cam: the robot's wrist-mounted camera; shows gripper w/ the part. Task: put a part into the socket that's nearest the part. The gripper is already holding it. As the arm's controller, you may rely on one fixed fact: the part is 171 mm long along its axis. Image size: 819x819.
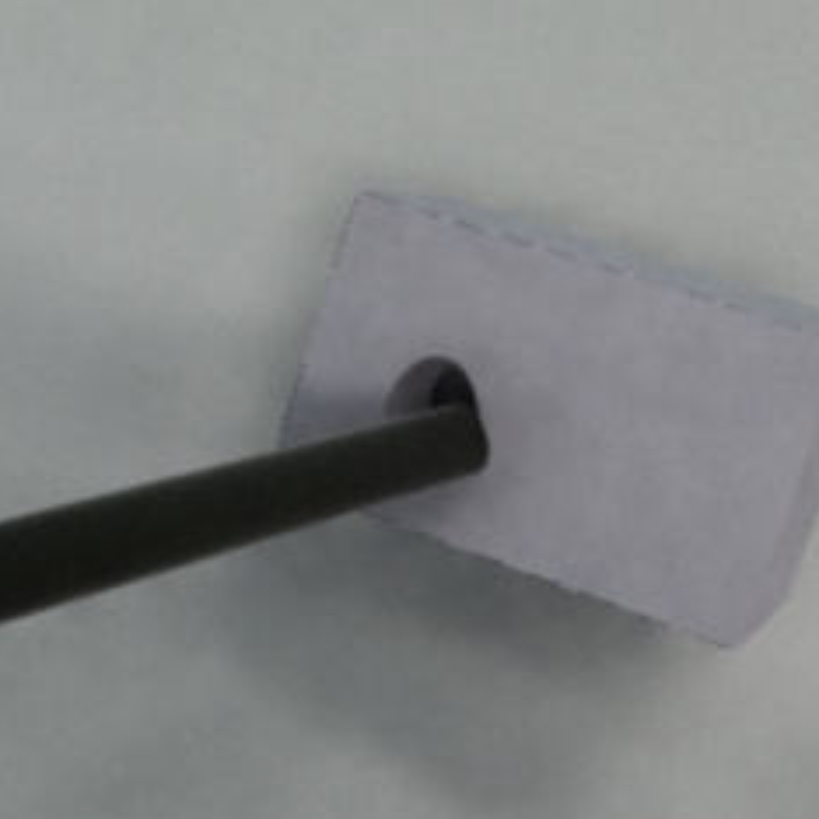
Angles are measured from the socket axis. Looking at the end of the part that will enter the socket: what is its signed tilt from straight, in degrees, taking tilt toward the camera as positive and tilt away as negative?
10°
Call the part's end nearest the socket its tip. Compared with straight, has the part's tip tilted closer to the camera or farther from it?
Closer to the camera.
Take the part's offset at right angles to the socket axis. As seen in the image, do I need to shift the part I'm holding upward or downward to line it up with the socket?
upward
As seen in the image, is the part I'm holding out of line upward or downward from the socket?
downward
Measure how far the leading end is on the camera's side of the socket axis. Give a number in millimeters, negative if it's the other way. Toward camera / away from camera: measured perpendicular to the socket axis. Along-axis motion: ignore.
+2.1
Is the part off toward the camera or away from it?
toward
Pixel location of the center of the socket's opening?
(432,405)
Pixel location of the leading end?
(455,442)
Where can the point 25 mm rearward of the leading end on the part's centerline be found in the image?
(336,476)
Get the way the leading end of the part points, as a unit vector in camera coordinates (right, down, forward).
[0.64, -0.11, 0.76]
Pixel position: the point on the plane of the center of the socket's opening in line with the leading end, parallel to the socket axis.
(464,439)
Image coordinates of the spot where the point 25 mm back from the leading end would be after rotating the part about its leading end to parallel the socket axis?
(381,462)
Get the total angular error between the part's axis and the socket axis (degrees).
10
